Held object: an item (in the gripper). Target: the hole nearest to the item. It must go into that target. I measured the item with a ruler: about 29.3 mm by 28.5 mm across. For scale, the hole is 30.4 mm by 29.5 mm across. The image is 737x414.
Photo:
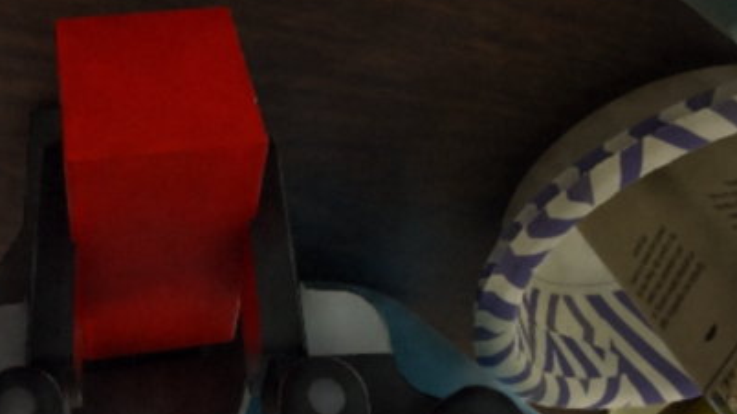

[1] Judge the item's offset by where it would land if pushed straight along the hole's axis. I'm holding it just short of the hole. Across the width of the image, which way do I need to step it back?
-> To the left.

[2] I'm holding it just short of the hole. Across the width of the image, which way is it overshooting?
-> To the right.

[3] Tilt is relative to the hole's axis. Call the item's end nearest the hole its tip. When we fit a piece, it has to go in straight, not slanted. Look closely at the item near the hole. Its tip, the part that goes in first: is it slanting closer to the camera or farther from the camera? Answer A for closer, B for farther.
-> B

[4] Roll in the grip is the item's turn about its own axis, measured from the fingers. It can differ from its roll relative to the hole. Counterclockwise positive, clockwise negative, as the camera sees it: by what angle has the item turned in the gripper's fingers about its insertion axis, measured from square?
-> 5.5°

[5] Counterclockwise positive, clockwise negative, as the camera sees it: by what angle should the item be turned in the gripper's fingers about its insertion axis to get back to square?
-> -5.5°

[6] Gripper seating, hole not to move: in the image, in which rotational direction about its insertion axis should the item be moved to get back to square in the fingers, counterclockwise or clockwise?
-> Clockwise

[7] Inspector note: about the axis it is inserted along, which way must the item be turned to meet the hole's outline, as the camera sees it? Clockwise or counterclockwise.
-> counterclockwise

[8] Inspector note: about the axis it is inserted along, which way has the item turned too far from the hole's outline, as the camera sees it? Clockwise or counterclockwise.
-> clockwise

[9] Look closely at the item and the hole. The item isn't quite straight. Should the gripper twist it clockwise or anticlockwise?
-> anticlockwise
